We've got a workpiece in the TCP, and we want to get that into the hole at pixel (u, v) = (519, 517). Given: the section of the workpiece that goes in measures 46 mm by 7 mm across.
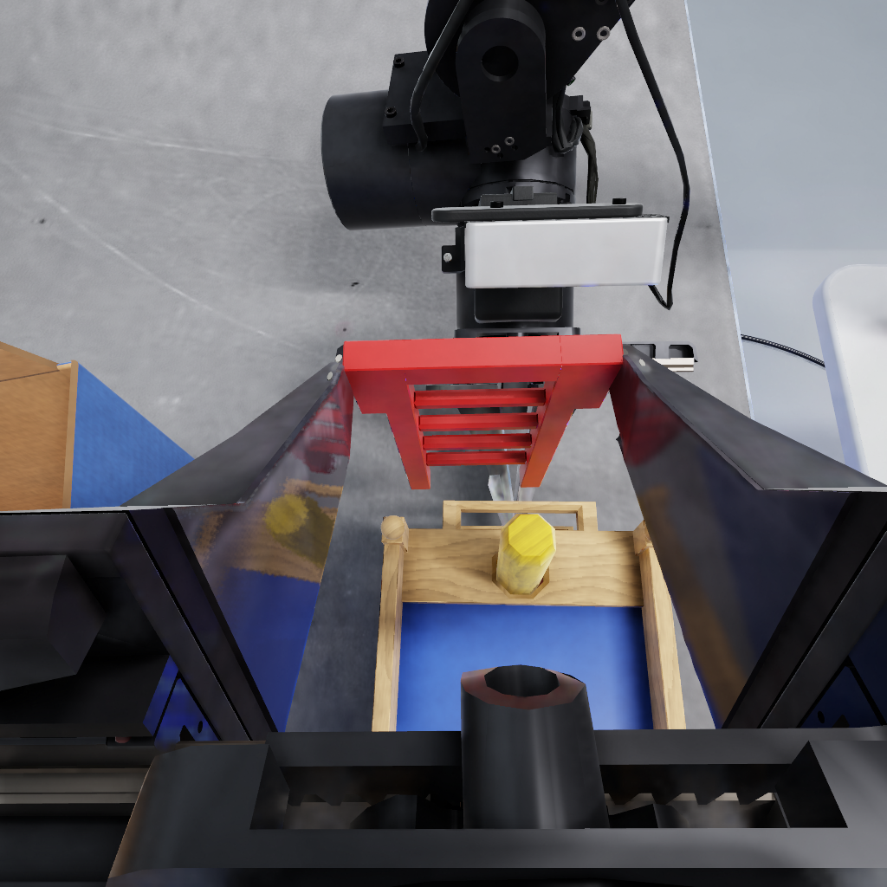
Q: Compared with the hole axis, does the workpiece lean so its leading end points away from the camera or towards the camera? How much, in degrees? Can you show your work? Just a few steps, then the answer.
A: If it were straight, the workpiece would be seen about 19° from end-on
It's seen about 16° from end-on
Its upper end leans 19 - 16 = 3° towards the camera, so its leading end points away from the camera
Answer: 3° away
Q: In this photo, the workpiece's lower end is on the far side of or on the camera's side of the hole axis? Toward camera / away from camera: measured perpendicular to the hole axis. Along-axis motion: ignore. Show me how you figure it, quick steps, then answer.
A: Leading end at (474, 482), hole at (519, 517)
Gap along the axis ≈ 27.4 mm
Pushed straight in, it lands at (475, 504)
Its miss has a component of 8.7 px away from the camera
Scale that way ≈ 2.37 px/mm
Offset = 8.7 / 2.37 = 3.7 mm
Answer: Far side
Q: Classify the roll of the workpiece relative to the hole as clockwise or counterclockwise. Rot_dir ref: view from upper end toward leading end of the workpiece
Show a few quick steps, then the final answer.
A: Across its leading end, its midline runs from (415, 483) to (534, 481)
Matched to the hole, that would run from (415, 481) to (534, 483)
So it's rolled about 2° counterclockwise
Answer: Counterclockwise
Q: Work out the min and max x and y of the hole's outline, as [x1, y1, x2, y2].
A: [457, 505, 581, 530]
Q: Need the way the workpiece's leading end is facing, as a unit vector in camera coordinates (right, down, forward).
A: [0.03, 0.33, 0.94]
